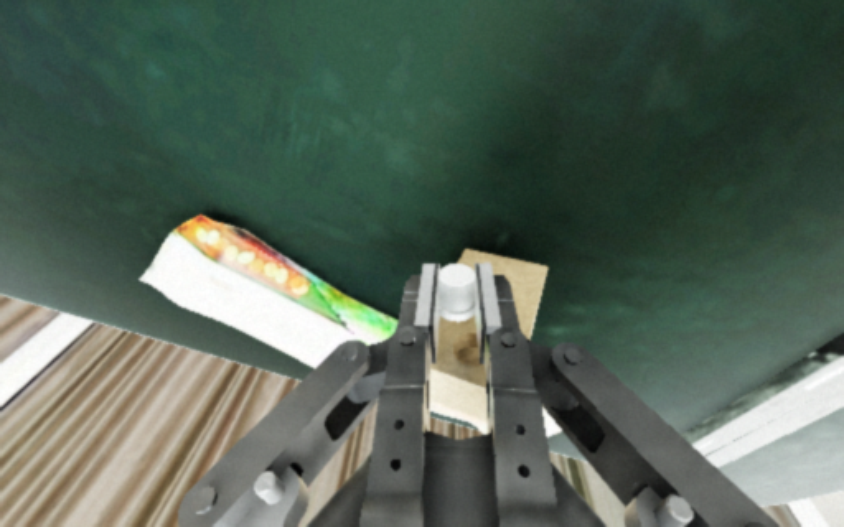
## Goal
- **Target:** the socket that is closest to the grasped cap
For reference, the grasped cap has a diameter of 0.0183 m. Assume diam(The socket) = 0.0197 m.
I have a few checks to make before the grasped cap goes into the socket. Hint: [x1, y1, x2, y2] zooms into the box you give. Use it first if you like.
[380, 240, 550, 410]
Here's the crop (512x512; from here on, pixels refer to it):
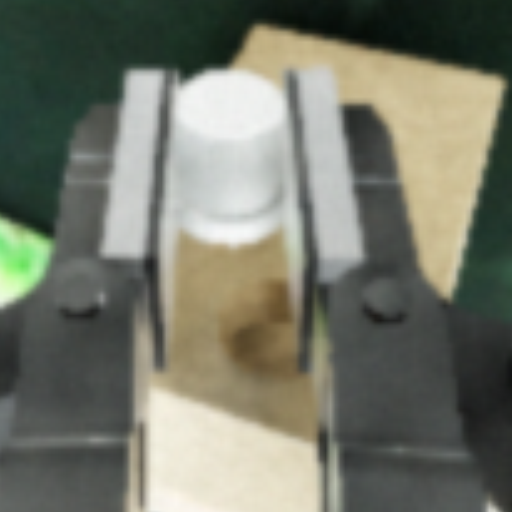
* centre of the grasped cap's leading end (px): (227, 199)
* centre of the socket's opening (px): (278, 327)
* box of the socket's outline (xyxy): [217, 278, 341, 380]
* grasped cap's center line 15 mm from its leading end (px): (229, 123)
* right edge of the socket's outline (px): (341, 332)
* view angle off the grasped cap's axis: 45°
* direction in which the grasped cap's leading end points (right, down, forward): [0.05, 0.79, 0.62]
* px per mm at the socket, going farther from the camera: 5.1
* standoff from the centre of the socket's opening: 26.6 mm
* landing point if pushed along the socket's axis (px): (225, 312)
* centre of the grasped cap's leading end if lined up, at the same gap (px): (286, 214)
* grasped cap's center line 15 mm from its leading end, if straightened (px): (228, 124)
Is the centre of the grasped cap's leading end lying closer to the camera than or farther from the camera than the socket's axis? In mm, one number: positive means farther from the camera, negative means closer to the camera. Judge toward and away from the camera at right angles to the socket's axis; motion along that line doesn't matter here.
+2.2
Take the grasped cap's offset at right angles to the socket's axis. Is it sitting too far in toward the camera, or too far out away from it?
Too far out away from it
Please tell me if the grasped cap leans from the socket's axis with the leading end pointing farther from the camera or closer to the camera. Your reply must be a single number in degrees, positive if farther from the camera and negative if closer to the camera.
-1
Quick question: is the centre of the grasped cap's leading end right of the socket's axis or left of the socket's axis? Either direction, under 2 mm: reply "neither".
left
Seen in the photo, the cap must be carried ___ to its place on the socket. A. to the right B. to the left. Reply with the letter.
A
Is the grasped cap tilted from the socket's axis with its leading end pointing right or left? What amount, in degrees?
0°
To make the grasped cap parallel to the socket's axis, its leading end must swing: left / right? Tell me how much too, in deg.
0°
